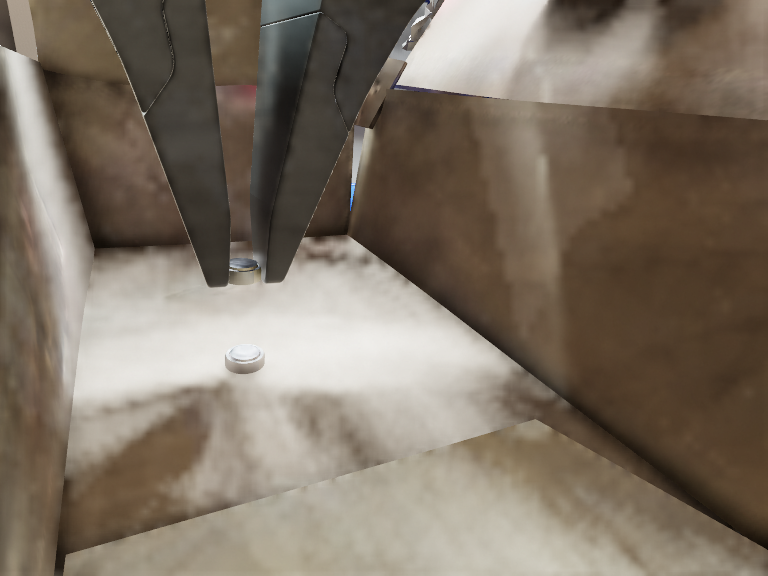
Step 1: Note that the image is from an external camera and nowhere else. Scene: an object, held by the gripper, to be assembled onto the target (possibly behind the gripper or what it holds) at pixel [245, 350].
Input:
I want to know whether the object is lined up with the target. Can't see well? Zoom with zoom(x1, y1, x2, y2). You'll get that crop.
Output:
zoom(160, 210, 340, 390)
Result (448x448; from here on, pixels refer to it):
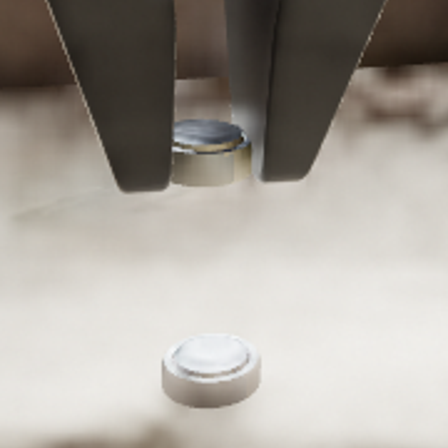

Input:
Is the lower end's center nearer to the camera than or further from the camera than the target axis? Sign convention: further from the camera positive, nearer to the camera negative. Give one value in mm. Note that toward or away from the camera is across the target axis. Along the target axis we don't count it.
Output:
1.7

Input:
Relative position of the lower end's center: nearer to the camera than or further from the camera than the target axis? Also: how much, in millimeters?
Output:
further, 1.7 mm

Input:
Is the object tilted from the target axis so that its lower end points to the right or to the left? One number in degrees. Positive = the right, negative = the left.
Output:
-1

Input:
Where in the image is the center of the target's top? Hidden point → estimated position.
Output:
(211, 350)

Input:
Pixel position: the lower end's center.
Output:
(202, 168)

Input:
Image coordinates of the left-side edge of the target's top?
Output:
(161, 352)

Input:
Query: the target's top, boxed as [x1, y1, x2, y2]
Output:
[162, 326, 260, 376]

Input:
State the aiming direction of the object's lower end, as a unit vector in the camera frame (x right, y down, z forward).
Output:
[-0.13, 0.92, 0.38]

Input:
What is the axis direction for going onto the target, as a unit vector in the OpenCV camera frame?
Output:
[-0.12, 0.91, 0.40]

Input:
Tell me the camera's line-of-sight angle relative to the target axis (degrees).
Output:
58°

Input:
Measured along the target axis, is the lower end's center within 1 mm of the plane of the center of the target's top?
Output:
no

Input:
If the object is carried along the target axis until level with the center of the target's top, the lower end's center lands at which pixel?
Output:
(203, 341)
